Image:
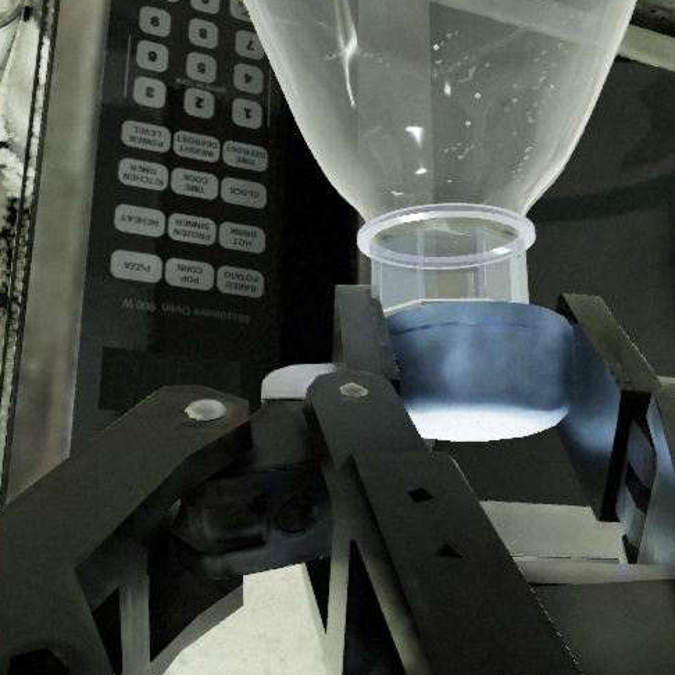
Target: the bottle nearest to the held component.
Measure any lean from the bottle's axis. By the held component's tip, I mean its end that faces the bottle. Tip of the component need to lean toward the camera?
Yes
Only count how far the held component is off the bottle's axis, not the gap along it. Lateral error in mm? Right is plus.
3.3 mm
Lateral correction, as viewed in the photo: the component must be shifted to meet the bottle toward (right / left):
Left
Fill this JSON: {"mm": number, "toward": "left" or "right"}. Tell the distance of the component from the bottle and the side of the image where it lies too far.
{"mm": 3.3, "toward": "right"}
